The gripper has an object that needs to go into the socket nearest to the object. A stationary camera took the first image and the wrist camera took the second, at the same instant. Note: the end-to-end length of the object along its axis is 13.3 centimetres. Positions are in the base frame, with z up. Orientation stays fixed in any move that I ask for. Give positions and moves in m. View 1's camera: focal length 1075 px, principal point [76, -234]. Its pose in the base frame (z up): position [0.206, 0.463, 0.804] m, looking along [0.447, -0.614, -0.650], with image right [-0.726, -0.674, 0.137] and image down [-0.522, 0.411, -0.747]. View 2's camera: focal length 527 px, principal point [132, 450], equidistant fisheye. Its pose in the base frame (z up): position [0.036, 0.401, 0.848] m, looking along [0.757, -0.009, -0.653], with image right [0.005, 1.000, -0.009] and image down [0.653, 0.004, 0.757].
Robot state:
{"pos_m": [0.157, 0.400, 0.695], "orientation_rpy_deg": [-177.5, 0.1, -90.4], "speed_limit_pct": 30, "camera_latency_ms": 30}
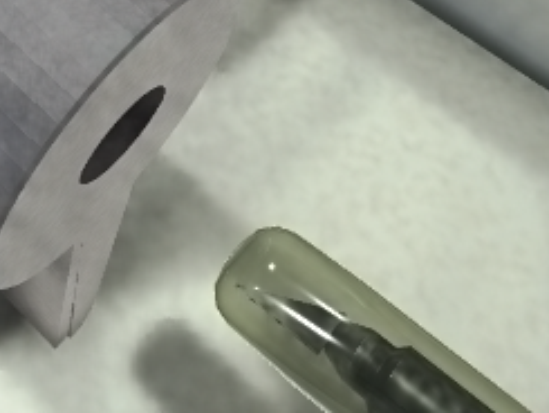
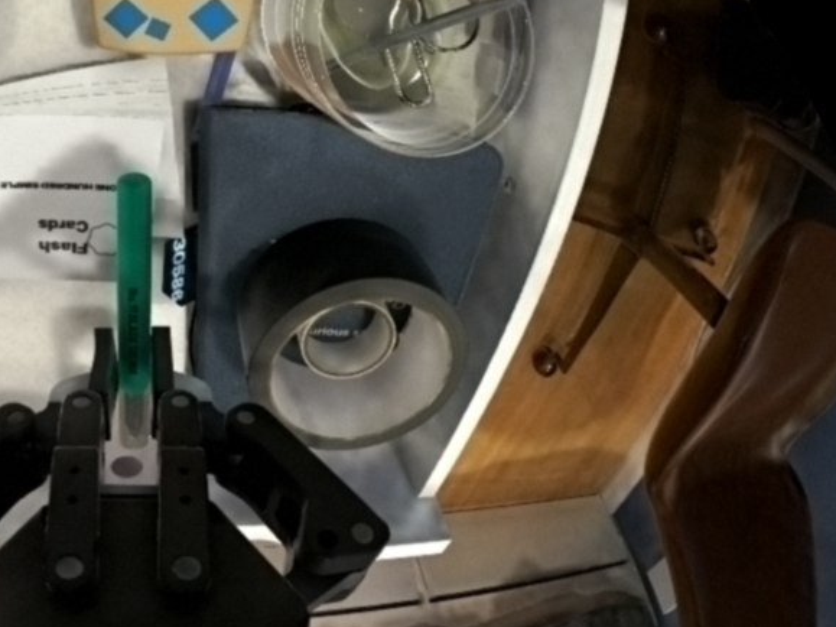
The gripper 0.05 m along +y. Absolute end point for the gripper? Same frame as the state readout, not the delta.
[0.157, 0.450, 0.695]
